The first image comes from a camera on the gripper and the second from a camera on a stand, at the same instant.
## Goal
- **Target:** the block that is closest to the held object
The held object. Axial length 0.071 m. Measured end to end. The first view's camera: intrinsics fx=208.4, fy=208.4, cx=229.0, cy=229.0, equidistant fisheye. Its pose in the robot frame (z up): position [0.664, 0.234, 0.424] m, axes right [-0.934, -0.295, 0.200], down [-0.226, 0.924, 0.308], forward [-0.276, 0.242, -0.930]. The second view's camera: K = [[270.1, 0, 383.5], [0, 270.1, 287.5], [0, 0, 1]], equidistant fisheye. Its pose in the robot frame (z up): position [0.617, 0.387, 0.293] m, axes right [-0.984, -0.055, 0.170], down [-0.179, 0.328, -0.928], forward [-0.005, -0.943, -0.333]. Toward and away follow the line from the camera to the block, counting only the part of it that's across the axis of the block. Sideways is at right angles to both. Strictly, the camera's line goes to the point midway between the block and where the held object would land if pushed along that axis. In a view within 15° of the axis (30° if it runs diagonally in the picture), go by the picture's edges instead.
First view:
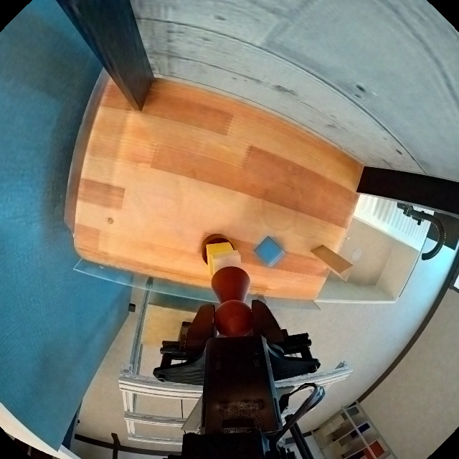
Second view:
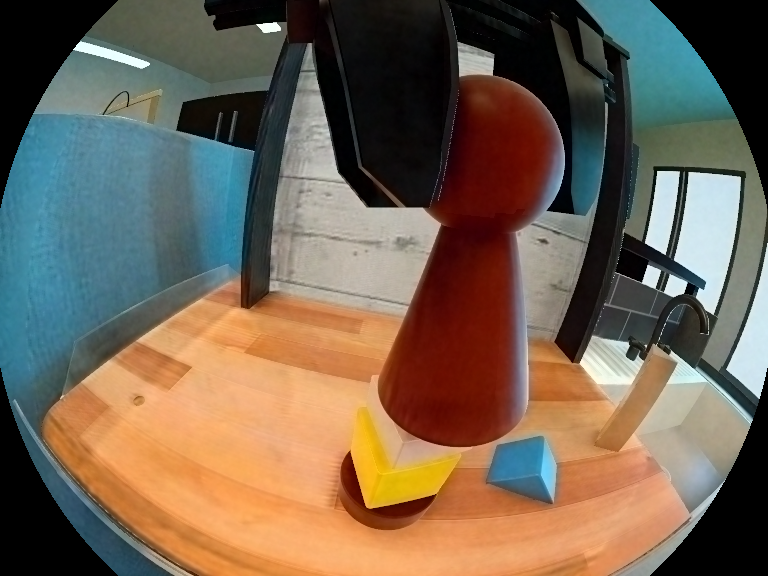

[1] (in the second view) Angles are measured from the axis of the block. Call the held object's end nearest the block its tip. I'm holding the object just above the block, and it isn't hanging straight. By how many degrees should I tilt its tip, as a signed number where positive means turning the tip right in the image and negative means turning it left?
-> -8°

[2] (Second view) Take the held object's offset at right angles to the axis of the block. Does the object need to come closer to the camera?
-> No.

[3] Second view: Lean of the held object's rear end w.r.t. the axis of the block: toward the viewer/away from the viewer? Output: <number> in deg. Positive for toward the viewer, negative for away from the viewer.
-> 5

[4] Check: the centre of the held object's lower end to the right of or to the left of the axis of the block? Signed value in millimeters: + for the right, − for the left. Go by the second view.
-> 5.7

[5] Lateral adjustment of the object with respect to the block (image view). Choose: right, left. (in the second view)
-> Left
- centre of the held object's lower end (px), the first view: (230, 282)
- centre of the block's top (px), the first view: (228, 269)
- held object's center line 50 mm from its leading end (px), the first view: (233, 315)
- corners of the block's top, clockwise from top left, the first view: (213, 259), (240, 255), (242, 278), (215, 283)
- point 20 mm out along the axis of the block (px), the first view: (232, 279)
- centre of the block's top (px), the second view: (428, 398)
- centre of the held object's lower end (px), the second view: (453, 388)
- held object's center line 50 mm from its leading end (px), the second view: (479, 181)
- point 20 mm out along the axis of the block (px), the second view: (446, 344)
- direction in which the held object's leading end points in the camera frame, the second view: [-0.01, 0.93, 0.36]
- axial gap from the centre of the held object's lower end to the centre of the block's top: 11.9 mm
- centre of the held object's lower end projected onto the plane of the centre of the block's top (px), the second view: (440, 419)
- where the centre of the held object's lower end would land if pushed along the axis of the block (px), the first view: (228, 276)
